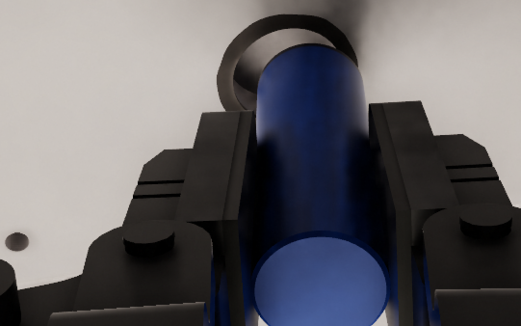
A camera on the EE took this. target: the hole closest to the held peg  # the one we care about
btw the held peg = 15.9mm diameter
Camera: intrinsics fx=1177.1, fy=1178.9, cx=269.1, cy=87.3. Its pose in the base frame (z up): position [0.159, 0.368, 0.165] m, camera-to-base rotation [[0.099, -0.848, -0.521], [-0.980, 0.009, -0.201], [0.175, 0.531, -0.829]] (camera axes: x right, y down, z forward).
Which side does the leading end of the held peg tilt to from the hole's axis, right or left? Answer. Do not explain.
right
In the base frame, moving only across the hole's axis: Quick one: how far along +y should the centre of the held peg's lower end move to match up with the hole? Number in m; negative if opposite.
+0.0025
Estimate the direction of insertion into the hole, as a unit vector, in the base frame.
[0.00, 0.00, -1.00]
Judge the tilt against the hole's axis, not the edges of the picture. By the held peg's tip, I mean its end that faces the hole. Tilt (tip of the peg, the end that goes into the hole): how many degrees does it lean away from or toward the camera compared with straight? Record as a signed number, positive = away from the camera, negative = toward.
8°
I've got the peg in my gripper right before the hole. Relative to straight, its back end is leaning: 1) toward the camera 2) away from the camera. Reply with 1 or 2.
1
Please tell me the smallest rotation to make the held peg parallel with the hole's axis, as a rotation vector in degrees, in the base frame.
[11, -4, 0]
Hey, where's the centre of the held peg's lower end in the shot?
(310, 89)
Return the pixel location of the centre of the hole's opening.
(288, 77)
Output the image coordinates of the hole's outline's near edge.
(271, 32)
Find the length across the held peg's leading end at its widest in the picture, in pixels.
106 px
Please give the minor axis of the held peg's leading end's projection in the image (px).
94 px
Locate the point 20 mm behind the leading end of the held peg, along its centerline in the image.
(313, 158)
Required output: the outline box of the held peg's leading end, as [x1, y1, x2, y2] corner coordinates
[257, 42, 363, 135]
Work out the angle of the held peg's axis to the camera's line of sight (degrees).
28 degrees
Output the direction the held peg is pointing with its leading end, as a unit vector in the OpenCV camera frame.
[0.01, -0.46, 0.89]
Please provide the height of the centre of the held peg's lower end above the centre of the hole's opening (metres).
0.0046 m
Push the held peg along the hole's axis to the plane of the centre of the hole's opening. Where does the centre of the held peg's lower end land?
(304, 73)
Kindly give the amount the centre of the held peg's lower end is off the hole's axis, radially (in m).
0.0026 m
